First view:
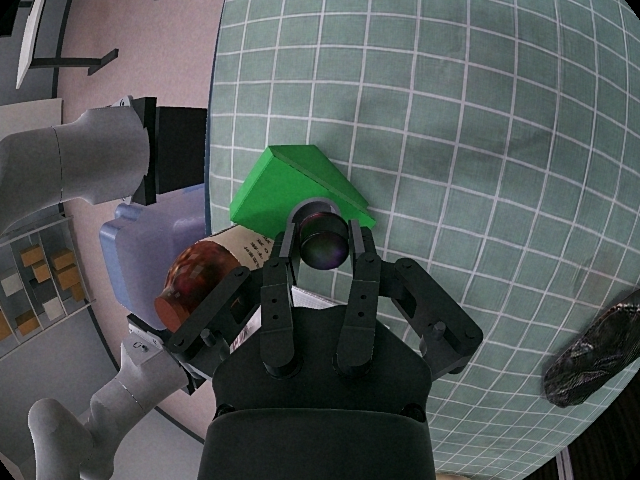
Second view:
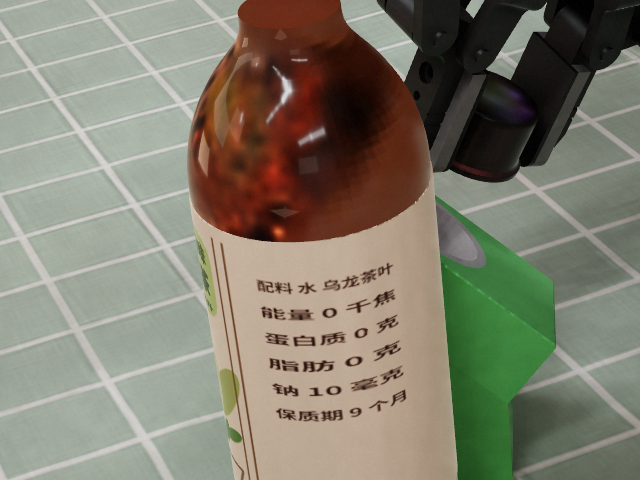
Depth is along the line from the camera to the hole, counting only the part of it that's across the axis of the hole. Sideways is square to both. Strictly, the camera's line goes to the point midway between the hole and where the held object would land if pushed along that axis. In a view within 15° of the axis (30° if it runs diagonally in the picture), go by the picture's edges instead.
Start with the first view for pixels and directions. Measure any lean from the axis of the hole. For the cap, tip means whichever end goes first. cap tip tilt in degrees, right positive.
16.9
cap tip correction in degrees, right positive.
-16.9
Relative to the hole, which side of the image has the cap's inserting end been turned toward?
Right
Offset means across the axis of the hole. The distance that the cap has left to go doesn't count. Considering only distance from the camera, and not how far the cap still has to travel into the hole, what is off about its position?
It is too close to the camera
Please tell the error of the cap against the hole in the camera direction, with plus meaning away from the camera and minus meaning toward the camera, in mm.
-6.1 mm
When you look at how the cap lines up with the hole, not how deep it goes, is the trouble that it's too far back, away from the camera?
No
